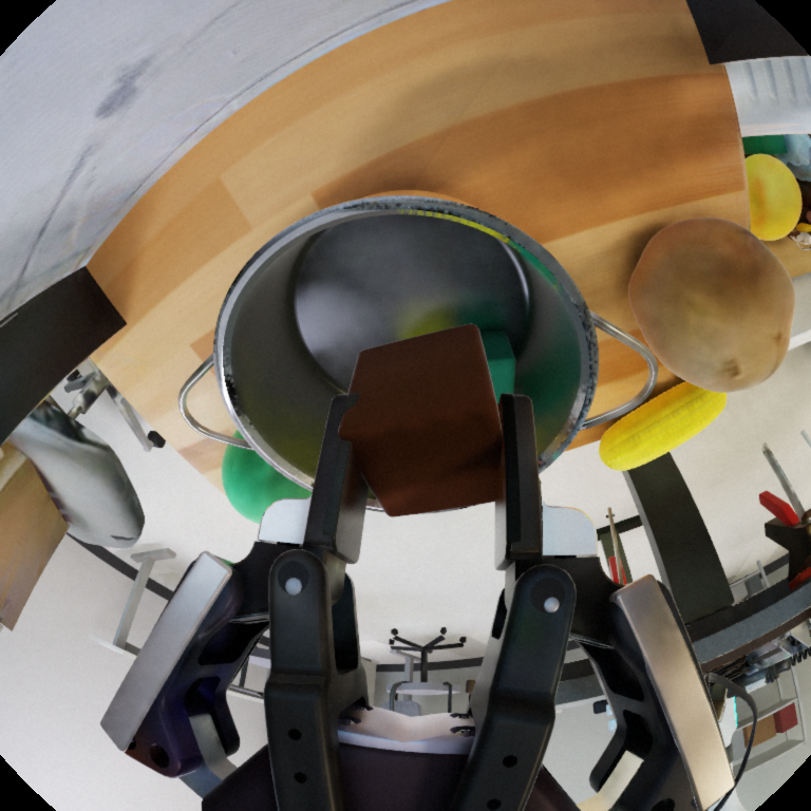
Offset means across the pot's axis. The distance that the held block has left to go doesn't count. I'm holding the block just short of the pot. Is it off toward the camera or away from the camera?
It's off toward the camera.
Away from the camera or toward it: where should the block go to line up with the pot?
Away from it
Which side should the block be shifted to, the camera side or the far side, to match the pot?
The far side, 10.3 mm.
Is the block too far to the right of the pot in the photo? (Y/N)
Y
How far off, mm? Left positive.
-8.8 mm
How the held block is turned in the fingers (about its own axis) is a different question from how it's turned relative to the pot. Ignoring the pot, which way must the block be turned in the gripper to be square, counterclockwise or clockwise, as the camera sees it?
It must be turned clockwise in the gripper.
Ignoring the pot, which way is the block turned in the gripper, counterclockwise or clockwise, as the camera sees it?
It's turned counterclockwise in the gripper.
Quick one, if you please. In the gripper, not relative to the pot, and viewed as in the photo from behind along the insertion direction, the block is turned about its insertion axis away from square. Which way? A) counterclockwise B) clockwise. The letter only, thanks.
A
